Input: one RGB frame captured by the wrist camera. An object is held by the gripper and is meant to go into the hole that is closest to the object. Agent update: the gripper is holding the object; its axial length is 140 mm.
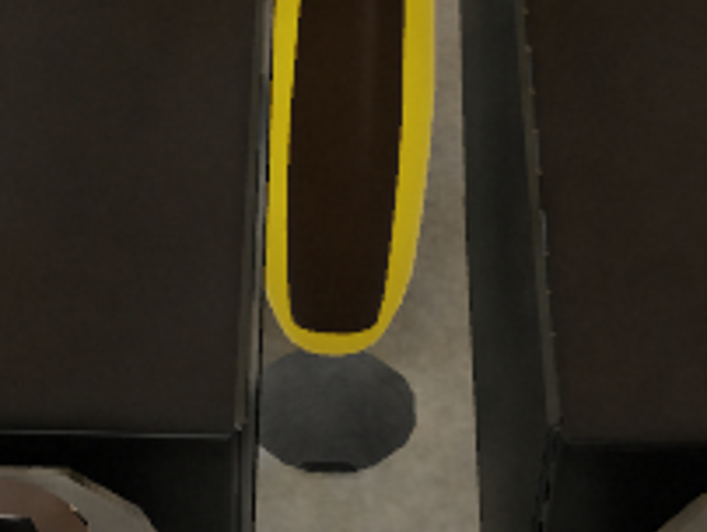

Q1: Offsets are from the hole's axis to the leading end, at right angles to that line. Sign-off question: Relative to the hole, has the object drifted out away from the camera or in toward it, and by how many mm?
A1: Out away from the camera, 5.1 mm
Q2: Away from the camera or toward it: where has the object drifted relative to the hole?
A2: Away from it
